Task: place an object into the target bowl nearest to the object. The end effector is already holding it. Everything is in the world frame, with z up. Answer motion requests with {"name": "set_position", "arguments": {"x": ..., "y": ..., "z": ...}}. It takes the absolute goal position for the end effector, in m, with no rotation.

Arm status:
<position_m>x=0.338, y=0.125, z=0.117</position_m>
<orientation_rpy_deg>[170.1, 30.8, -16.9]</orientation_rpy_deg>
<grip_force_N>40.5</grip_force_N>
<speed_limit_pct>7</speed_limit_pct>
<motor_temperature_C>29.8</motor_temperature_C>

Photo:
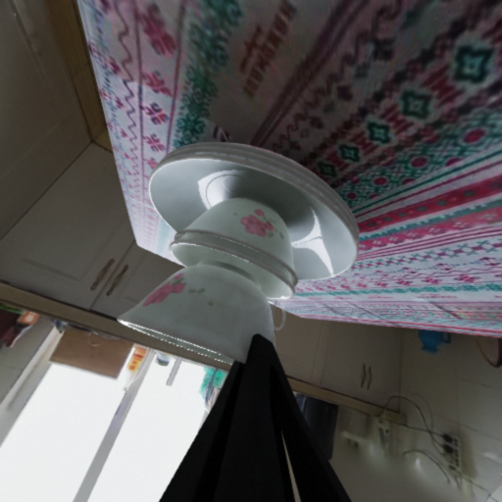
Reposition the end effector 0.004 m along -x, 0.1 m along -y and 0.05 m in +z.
{"name": "set_position", "arguments": {"x": 0.334, "y": 0.025, "z": 0.167}}
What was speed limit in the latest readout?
7%
